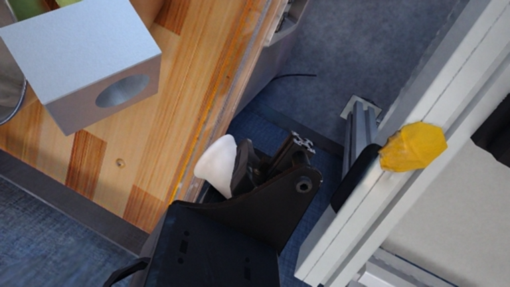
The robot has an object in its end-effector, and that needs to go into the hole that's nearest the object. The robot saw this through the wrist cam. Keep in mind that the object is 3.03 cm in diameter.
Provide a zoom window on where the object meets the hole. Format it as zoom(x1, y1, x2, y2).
zoom(60, 10, 260, 210)
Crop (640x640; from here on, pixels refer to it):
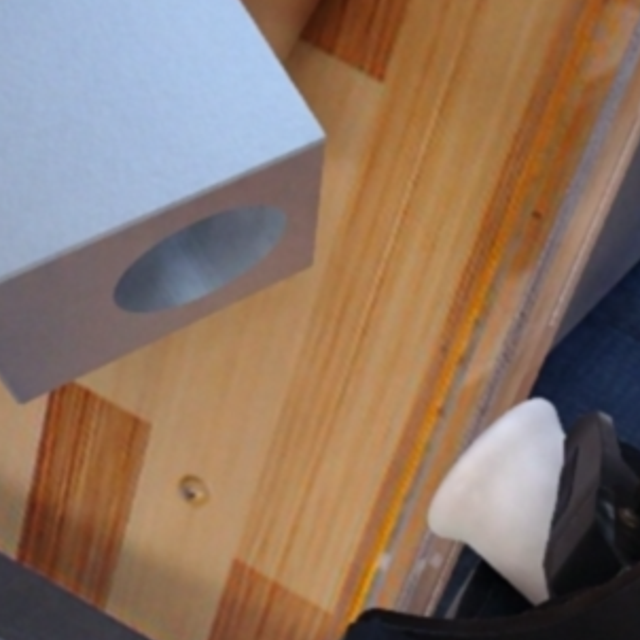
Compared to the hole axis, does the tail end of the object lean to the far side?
No
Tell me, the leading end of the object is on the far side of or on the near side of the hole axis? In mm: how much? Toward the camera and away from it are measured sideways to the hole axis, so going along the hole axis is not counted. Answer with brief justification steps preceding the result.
Leading end at [486, 461], hole at [202, 260]
Gap along the axis ≈ 53.2 mm
Pushed straight in, it lands at [327, 211]
Its miss has a component of 17.9 px to the far side
Scale that way ≈ 2.12 px/mm
Offset = 17.9 / 2.12 = 8.4 mm
Answer: Far side, 8.4 mm
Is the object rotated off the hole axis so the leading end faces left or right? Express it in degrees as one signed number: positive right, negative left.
-15
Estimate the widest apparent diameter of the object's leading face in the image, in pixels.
173 px
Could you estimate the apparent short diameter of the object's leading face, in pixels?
46 px
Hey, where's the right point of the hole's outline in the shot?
[284, 214]
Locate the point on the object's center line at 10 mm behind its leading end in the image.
[527, 498]
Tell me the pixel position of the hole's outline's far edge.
[224, 285]
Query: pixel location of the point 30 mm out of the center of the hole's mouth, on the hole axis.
[296, 410]
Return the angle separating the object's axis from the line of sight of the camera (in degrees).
75 degrees
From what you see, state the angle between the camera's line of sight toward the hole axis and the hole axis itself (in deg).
69 degrees
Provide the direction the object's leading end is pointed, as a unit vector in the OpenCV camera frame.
[-0.75, -0.64, 0.20]
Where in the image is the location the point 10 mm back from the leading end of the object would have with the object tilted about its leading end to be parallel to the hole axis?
[516, 509]
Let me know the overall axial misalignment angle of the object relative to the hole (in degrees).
18 degrees
